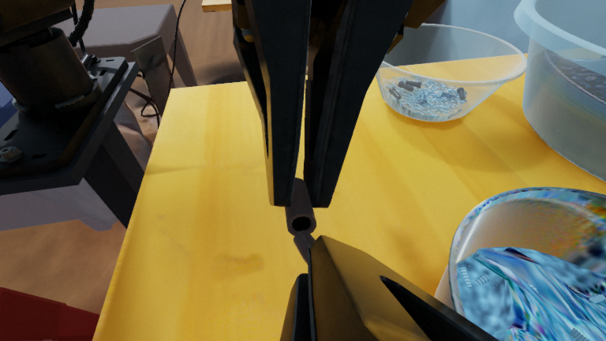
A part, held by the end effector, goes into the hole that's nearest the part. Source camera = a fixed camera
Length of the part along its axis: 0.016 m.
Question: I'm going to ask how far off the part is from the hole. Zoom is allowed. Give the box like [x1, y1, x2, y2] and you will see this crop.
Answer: [230, 170, 330, 270]
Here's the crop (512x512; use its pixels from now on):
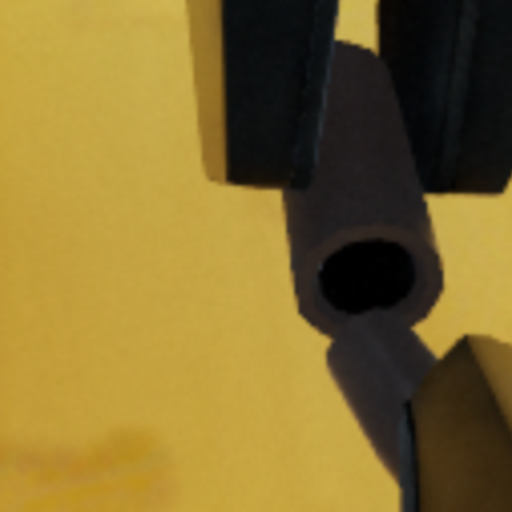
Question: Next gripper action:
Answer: Tilt the part's tail end 20° to the left, pivoting on its leading end. Move the part 0.1 cm to the right and 0.3 cm further from the camera. Then guide it straight in.
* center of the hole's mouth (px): [369, 284]
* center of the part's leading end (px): [366, 345]
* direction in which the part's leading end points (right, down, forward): [-0.45, -0.44, 0.78]
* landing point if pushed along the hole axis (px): [351, 246]
